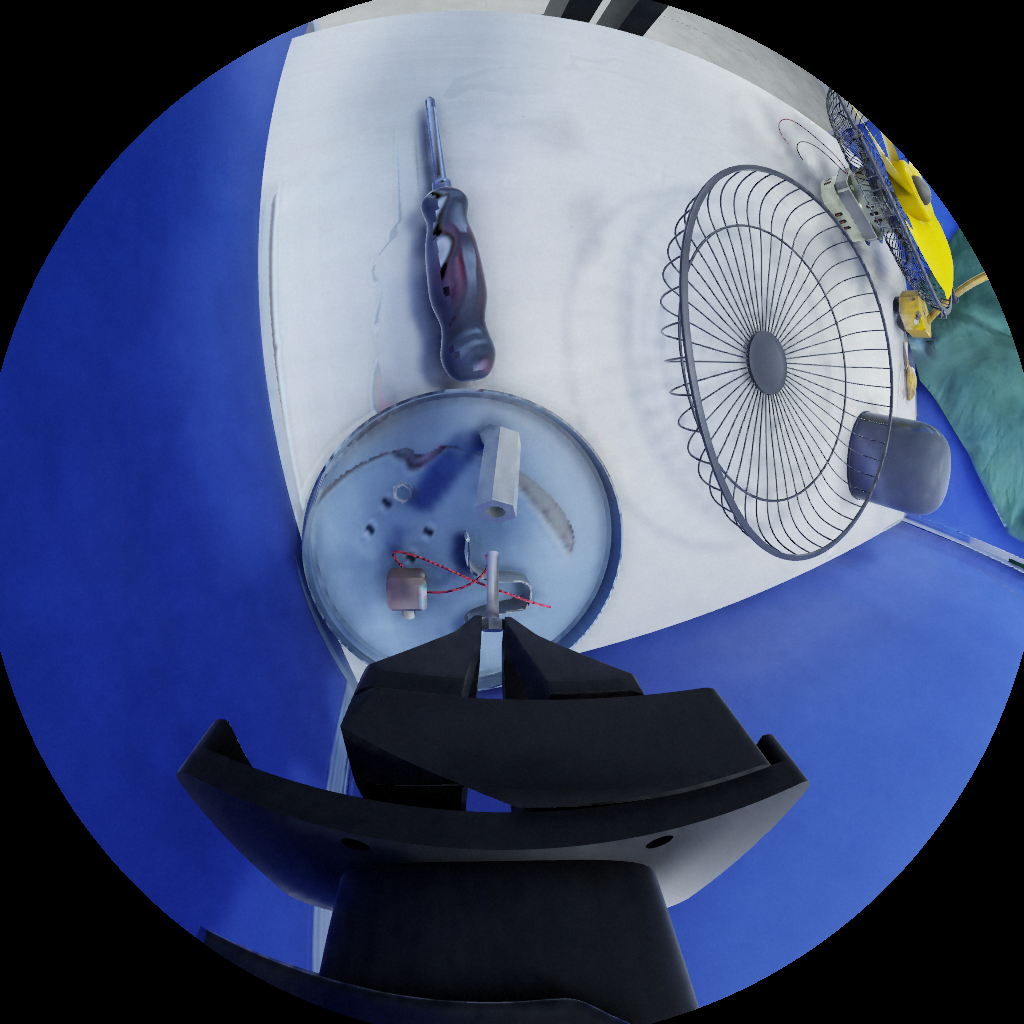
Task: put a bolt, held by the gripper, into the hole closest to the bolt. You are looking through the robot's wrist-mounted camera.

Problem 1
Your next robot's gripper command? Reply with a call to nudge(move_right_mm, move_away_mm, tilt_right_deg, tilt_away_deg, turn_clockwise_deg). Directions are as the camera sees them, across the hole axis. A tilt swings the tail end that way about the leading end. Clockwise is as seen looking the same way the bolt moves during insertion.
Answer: nudge(-0.4, -0.2, -5, -7, 0)

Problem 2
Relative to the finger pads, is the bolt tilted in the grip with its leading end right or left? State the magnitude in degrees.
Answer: Left, 3 degrees
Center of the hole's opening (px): x=495, y=511
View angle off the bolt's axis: 70 degrees
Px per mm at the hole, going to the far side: 1.3
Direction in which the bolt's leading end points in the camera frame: [-0.02, -0.90, 0.44]
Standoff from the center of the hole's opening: 19.3 mm
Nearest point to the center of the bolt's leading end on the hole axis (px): x=491, y=552
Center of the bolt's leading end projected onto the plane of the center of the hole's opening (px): x=496, y=512
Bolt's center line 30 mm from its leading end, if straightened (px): x=485, y=625
